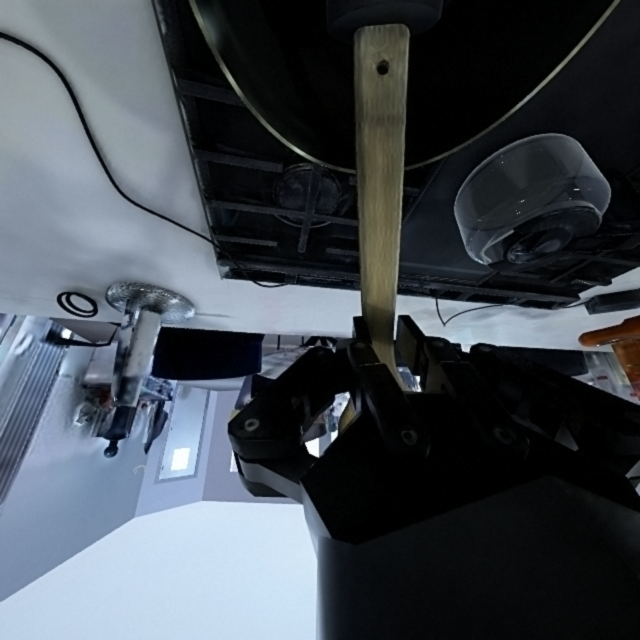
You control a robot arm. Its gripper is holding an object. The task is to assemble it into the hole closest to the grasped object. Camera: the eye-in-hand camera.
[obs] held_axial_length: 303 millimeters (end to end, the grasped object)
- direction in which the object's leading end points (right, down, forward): [-0.06, -0.98, -0.21]

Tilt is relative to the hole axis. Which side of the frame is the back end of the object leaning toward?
Right

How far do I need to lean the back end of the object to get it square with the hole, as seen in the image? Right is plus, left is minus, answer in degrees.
-5°

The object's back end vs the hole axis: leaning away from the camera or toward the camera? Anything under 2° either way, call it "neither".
toward

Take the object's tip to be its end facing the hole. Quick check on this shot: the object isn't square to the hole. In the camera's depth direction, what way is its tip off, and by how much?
Away from the camera, 22°
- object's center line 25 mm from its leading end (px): (381, 85)

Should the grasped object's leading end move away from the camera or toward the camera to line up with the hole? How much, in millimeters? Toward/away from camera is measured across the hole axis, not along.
12 mm away
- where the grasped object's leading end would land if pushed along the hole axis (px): (381, 18)
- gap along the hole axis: 3 mm
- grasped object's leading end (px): (380, 28)
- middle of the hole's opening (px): (381, 27)
